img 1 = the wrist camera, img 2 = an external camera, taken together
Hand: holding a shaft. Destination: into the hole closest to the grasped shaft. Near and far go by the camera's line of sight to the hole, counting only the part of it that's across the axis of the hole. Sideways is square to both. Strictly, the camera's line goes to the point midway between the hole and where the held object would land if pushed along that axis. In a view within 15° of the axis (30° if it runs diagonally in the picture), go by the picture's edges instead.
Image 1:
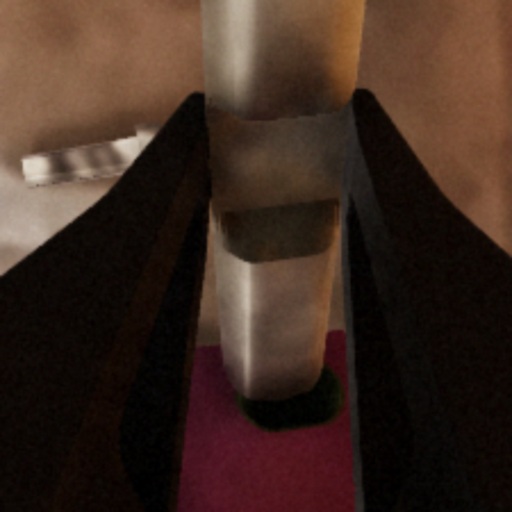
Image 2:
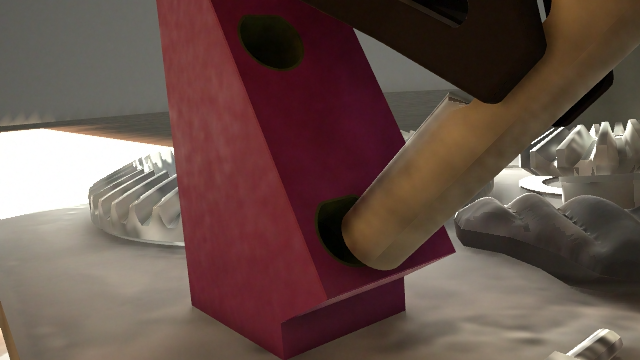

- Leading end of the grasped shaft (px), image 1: (272, 364)
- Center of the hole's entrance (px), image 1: (290, 393)
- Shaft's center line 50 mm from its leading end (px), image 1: (275, 217)
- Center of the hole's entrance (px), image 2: (349, 228)
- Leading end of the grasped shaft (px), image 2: (371, 240)
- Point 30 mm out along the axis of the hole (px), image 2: (416, 184)
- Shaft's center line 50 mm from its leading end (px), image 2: (487, 118)
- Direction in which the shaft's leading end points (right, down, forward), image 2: [-0.43, 0.59, 0.68]
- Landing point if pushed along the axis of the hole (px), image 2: (364, 244)
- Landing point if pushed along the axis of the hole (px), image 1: (272, 375)
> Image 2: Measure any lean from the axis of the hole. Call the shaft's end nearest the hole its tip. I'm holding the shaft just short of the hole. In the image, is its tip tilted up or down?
Down
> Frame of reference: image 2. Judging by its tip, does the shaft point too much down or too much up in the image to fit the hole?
down
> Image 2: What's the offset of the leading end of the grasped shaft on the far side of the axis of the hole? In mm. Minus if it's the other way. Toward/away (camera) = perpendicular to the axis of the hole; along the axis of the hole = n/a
1.3
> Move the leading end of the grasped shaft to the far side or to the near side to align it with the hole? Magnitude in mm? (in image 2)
Near side, 1.3 mm
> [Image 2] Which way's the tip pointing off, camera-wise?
Toward the camera.
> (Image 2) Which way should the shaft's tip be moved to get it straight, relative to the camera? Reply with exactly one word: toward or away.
away
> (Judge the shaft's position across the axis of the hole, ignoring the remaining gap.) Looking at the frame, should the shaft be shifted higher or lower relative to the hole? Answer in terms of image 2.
Higher
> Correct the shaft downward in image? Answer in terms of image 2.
No
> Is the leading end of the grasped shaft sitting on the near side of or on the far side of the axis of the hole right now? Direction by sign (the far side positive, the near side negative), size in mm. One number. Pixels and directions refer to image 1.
4.8
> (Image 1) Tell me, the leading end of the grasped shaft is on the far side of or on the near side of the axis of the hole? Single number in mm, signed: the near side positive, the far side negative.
-4.8
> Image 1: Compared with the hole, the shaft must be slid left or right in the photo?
Right
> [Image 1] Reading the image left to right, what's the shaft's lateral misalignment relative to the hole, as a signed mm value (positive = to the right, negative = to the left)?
-3.7 mm
